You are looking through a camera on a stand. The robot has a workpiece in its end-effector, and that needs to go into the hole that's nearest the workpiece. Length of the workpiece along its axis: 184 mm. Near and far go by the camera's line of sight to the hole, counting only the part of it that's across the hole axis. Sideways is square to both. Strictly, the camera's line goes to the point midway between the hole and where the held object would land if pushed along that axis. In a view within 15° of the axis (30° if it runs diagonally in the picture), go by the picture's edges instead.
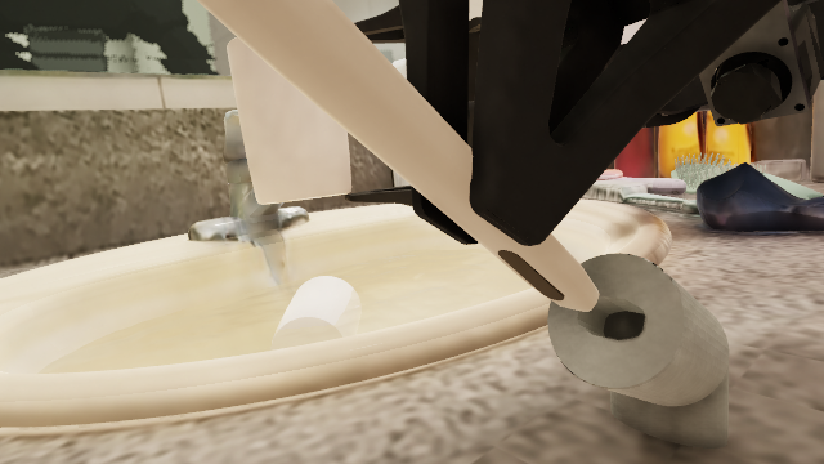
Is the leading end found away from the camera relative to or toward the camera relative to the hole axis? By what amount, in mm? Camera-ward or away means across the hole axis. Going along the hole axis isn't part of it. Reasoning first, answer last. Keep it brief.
Leading end at (584, 304), hole at (609, 317)
Gap along the axis ≈ 7.1 mm
Pushed straight in, it lands at (598, 312)
Its miss has a component of 12.0 px away from the camera
Scale that way ≈ 4.77 px/mm
Offset = 12.0 / 4.77 = 2.5 mm
So: Away, 2.5 mm
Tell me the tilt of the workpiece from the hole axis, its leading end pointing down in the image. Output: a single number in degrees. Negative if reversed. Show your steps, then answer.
Leading end at (584, 304)
50 mm back along its center line: (416, 146)
If it were straight, that would be at (422, 215)
The difference has a component of 60.7 px up in the image
At about 7.21 px/mm, that's 60.7 / 7.21 = 8.4 mm
Its back end leans asin(8.4 / 50) = 10° that way, so its leading end points down in the image
So: 10
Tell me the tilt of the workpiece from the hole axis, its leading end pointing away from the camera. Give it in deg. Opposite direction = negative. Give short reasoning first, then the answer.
If it were straight, the workpiece would be seen about 27° from end-on
It's seen about 40° from end-on
Its back end leans 40 - 27 = 13° away from the camera, so its leading end points toward the camera
So: -13
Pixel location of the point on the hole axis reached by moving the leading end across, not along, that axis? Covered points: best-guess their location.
(595, 309)
